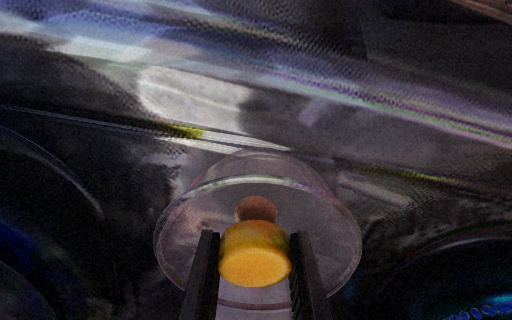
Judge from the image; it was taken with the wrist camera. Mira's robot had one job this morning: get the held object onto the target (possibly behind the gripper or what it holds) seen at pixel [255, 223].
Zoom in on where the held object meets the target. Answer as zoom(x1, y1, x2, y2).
zoom(180, 140, 330, 290)
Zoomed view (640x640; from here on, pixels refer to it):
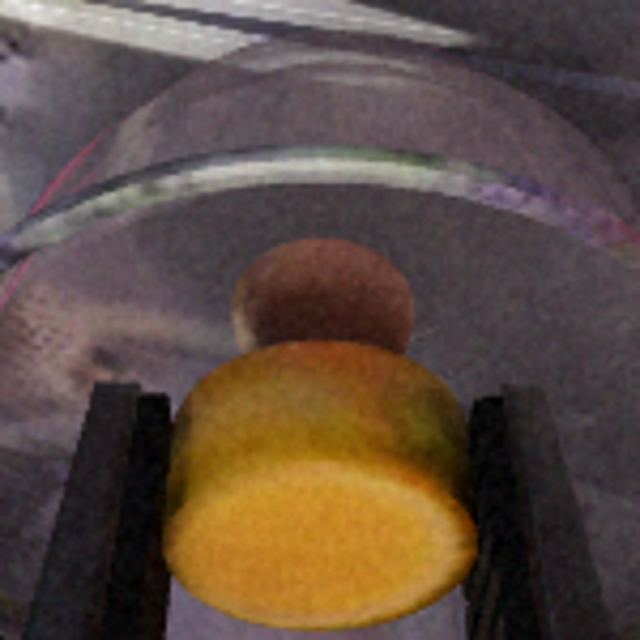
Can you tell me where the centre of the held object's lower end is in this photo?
(320, 431)
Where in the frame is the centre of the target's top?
(323, 356)
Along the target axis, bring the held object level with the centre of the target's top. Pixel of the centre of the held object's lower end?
(323, 317)
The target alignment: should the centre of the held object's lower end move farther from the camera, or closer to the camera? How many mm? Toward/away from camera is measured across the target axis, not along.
6.9 mm farther
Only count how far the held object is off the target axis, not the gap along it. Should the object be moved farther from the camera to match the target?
Yes
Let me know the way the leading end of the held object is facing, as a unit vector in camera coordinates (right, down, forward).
[0.02, -0.58, 0.82]
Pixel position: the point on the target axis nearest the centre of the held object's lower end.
(319, 471)
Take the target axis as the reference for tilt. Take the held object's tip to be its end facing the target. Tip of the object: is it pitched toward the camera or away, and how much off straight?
Toward, 3°
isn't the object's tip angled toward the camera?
yes
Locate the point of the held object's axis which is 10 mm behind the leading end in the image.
(318, 515)
